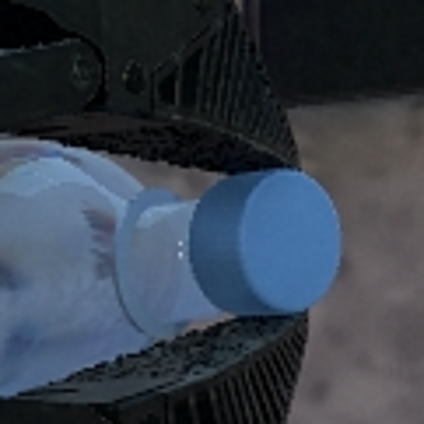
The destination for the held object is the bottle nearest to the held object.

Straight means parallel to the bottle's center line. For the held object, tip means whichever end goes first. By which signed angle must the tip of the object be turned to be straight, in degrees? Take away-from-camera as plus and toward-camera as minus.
-18°
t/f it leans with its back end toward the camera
true
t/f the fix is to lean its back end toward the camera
false
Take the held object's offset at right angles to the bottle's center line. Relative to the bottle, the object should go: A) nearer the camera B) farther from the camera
A
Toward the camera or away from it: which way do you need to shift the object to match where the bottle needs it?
Toward
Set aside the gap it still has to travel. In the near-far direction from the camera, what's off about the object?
It's too far from the camera.
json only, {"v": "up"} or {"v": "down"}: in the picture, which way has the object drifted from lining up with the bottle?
{"v": "up"}
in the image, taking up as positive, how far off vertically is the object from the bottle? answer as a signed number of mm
+2 mm
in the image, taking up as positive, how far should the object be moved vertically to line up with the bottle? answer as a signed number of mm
-2 mm
